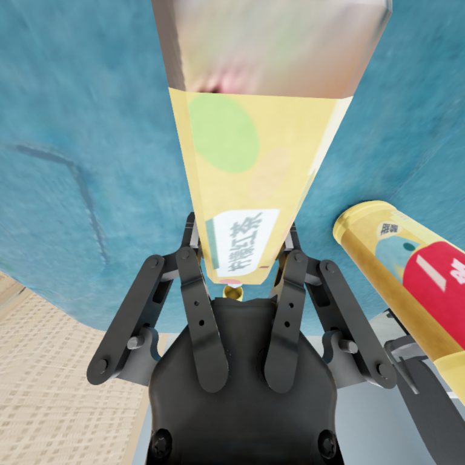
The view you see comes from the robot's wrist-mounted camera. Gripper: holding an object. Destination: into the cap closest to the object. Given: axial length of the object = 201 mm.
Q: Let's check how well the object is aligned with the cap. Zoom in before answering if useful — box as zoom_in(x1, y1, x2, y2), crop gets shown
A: zoom_in(170, 230, 270, 330)
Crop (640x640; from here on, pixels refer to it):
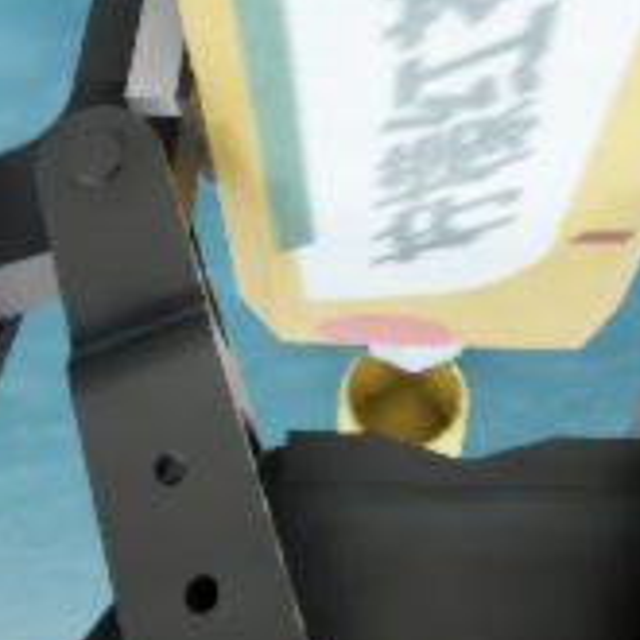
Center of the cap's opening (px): [404, 392]
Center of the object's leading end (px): [414, 313]
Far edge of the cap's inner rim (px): [408, 343]
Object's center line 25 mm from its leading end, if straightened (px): [422, 234]
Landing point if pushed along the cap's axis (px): [405, 406]
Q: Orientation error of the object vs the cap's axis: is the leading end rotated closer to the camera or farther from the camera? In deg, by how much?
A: 10.5 degrees farther
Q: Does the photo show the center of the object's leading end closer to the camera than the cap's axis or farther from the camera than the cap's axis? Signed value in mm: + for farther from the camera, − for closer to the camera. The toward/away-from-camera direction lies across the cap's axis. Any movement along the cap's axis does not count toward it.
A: -3.3
